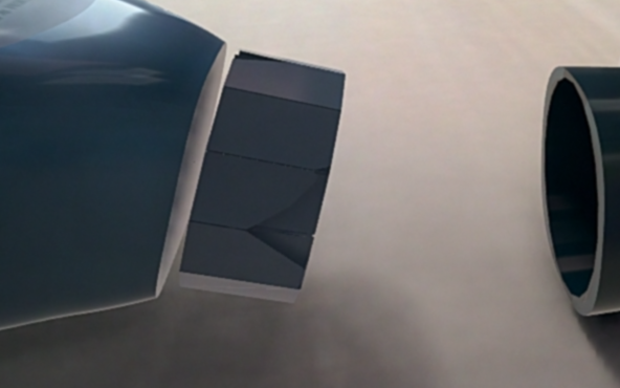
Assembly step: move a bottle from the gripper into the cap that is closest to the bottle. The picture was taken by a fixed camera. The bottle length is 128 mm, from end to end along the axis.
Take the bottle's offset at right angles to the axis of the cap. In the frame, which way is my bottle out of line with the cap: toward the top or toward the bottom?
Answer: top
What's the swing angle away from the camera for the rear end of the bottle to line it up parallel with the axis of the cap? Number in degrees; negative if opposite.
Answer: 7
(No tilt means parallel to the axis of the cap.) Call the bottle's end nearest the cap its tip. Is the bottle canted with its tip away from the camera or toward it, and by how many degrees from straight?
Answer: Tip away from the camera, 7°
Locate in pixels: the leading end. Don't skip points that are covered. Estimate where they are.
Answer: (319, 183)
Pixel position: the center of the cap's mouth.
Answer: (568, 185)
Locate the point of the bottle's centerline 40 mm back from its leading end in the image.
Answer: (33, 127)
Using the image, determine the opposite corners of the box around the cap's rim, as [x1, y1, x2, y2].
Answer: [544, 76, 598, 296]
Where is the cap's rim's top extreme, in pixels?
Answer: (561, 77)
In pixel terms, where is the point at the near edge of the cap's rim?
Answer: (597, 185)
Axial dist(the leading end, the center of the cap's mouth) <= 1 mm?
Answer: No
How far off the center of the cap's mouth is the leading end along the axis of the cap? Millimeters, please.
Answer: 38.7 mm
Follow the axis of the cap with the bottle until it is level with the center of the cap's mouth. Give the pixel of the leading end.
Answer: (568, 170)
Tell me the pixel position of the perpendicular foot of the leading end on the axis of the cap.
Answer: (320, 199)
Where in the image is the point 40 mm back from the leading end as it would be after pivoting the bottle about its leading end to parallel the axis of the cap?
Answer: (33, 198)
